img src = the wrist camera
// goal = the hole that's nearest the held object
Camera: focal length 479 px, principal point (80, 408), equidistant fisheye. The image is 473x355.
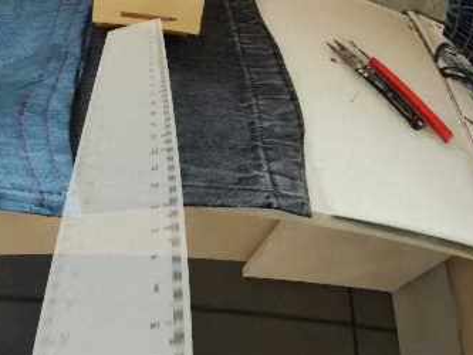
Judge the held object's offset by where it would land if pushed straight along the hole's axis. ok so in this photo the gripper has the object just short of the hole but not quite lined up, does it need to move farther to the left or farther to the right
farther to the right

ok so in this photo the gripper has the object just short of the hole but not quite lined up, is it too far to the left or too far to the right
too far to the left

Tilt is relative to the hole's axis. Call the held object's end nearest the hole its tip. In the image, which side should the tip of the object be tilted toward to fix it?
Left

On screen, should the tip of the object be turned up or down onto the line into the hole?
down

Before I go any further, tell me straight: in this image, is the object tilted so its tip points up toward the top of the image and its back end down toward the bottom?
Yes

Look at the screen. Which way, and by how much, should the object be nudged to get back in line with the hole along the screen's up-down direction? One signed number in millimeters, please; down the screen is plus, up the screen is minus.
-5.8 mm

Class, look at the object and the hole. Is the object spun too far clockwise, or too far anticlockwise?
anticlockwise

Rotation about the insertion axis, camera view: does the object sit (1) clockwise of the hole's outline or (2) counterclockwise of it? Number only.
2
